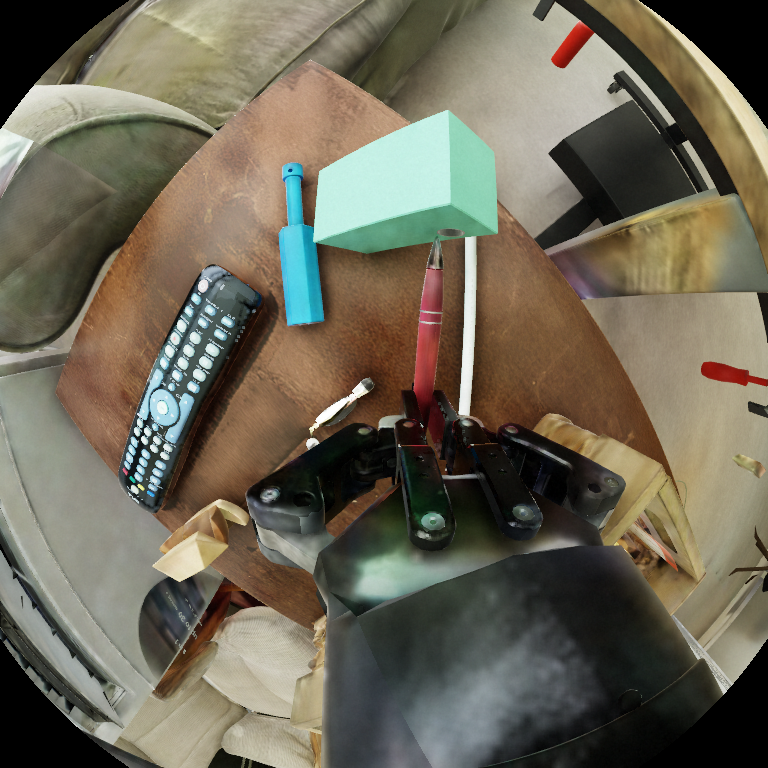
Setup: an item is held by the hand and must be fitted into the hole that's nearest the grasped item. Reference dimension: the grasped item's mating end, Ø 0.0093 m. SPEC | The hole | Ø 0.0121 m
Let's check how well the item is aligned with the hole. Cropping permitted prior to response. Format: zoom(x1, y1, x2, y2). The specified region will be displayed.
zoom(390, 210, 490, 310)
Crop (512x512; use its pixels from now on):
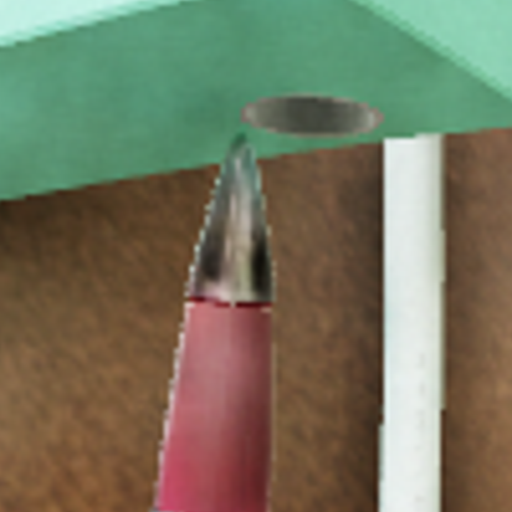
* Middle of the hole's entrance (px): (311,116)
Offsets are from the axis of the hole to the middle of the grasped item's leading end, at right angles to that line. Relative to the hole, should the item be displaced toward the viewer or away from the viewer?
Away from the viewer
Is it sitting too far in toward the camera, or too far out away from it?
Too far in toward the camera
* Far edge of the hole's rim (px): (309,134)
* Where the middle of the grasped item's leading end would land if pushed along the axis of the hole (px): (243,100)
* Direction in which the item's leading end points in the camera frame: [0.05, -0.92, -0.38]
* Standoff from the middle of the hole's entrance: 2.7 mm
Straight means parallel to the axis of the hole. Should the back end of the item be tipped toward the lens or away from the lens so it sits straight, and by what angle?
Toward the lens, 12°
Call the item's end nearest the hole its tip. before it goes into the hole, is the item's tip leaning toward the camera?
yes
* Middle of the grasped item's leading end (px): (242,127)
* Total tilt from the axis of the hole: 12°
